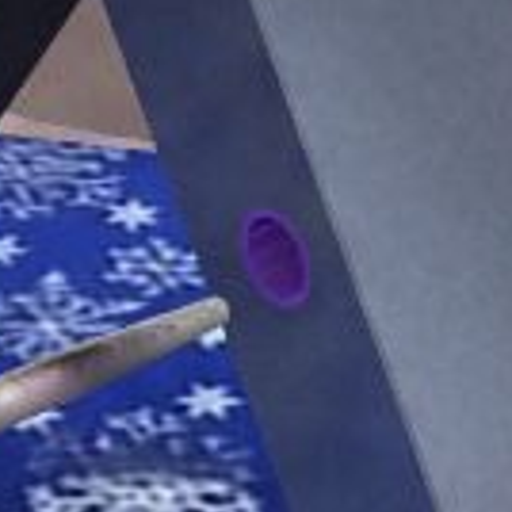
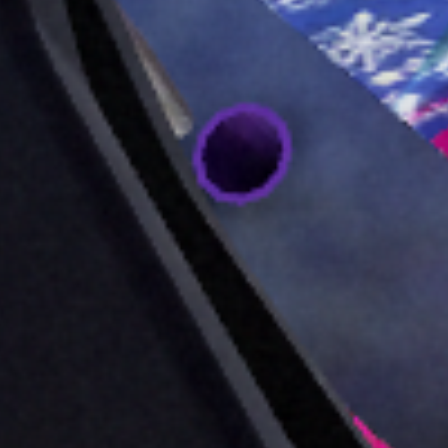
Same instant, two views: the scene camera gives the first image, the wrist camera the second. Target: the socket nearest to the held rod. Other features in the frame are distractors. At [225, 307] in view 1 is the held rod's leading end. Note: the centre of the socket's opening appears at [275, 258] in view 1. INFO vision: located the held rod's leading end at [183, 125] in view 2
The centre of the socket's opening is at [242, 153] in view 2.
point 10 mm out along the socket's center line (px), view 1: [192, 294]
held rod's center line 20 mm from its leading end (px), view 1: [45, 384]
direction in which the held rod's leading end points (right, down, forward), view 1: [0.79, -0.32, 0.52]
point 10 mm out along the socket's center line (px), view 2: [205, 118]
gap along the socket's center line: 8.3 mm
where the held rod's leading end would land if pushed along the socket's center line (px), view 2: [214, 154]
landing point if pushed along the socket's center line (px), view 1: [294, 277]
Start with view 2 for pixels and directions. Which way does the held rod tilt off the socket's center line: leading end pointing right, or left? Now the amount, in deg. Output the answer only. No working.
left, 3 degrees
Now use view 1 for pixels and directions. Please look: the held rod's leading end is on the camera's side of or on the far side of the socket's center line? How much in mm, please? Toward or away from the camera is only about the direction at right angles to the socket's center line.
camera's side, 1.6 mm
